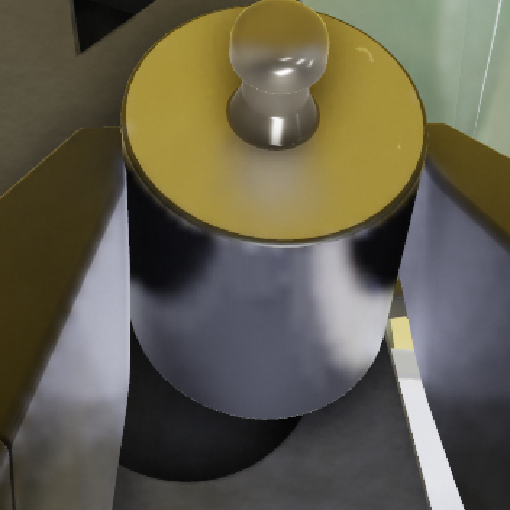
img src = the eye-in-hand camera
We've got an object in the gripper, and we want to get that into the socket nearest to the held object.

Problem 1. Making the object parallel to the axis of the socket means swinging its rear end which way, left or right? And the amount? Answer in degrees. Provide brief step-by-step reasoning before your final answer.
Leading end at (255, 298)
30 mm back along its center line: (275, 86)
If it were straight, that would be at (267, 162)
The difference has a component of 9.7 px right
At about 13.92 px/mm, that's 9.7 / 13.92 = 0.7 mm
Its rear end leans asin(0.7 / 30) = 1° that way, so its leading end points left
Answer: left, 1°

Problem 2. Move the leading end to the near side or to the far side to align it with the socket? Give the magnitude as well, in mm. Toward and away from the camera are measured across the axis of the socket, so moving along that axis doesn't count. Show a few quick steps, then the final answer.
Leading end at (255, 298), socket at (183, 337)
Gap along the axis ≈ 2.5 mm
Pushed straight in, it lands at (255, 307)
Its miss has a component of 32.9 px to the far side
Scale that way ≈ 10.83 px/mm
Offset = 32.9 / 10.83 = 3.0 mm
Answer: near side, 3.0 mm

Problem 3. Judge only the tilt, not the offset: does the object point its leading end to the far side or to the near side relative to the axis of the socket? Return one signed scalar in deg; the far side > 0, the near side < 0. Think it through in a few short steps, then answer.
If it were straight, the object would be seen about 18° from end-on
It's seen about 31° from end-on
Its rear end leans 31 - 18 = 13° to the far side, so its leading end points to the near side
Answer: -13

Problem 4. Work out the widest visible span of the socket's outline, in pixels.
276 px

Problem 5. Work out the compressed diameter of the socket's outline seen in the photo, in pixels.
270 px

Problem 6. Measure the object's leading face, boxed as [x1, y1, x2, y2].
[128, 192, 385, 421]
